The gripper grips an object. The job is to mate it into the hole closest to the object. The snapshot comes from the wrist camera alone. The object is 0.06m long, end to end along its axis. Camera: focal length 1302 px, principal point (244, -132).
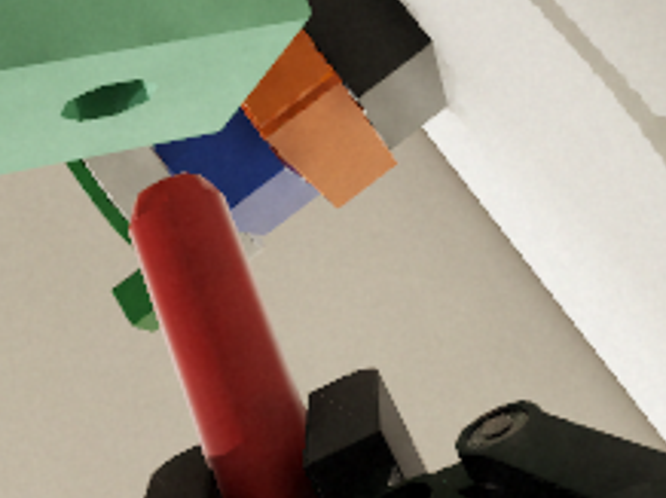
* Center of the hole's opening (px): (109, 100)
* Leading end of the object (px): (166, 187)
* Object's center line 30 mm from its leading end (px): (269, 471)
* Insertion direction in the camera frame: [-0.29, -0.85, 0.44]
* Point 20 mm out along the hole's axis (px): (155, 274)
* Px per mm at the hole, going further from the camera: 2.8
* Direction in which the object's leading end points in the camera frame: [-0.36, -0.80, 0.48]
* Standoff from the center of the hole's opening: 12 mm
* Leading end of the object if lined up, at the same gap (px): (136, 203)
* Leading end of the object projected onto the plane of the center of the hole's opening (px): (138, 84)

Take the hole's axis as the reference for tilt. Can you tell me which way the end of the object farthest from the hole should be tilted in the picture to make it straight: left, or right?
Left

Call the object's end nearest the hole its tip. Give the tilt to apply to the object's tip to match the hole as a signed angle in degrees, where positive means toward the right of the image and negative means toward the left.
+4°

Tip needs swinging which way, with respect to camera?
Toward the camera.

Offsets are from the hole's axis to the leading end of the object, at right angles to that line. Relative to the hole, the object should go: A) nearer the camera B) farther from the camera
B

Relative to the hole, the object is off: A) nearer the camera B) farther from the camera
A
